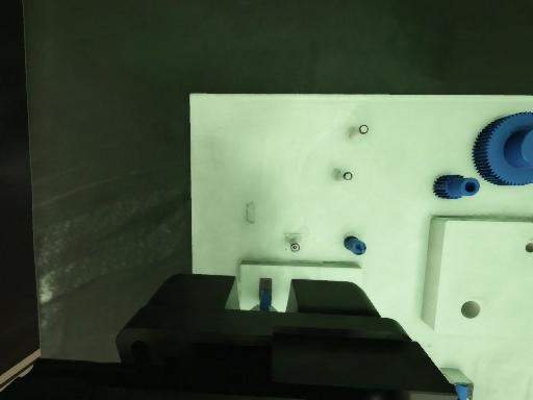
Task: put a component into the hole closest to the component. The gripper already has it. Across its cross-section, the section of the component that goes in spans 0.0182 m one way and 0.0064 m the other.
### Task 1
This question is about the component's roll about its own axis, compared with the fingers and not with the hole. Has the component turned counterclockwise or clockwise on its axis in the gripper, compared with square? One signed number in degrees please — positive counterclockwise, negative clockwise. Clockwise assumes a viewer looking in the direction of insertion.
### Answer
-8
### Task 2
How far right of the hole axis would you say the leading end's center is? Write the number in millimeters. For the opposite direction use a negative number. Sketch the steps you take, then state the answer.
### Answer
Leading end at (264, 297), hole at (265, 289)
Gap along the axis ≈ 3.9 mm
Pushed straight in, it lands at (264, 295)
Its miss has a component of 0.4 px left
Scale that way ≈ 1.04 px/mm
Offset = 0.4 / 1.04 = 0.4 mm
Answer: -0.4
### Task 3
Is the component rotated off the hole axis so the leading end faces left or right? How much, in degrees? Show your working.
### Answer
Leading end at (264, 297)
10 mm back along its center line: (264, 305)
If it were straight, that would be at (264, 305)
The difference has a component of 0.1 px right
At about 1.13 px/mm, that's 0.1 / 1.13 = 0.1 mm
Its tail end leans asin(0.1 / 10) = 1° that way, so its leading end points left
Answer: 1 deg left
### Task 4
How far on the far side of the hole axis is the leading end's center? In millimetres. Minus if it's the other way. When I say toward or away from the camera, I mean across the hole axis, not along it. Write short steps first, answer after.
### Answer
Leading end at (264, 297), hole at (265, 289)
Gap along the axis ≈ 3.9 mm
Pushed straight in, it lands at (264, 295)
Its miss has a component of 5.4 px away from the camera
Scale that way ≈ 0.99 px/mm
Offset = 5.4 / 0.99 = 5.5 mm
Answer: 5.5
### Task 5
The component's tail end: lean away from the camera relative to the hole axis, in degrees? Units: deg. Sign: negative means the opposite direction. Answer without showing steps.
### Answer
1
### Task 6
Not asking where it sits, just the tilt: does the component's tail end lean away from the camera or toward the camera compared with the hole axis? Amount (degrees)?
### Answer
1 deg away
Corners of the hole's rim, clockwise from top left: (261, 280), (269, 280), (269, 299), (261, 299)
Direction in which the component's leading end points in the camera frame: [0.02, -0.09, 1.00]
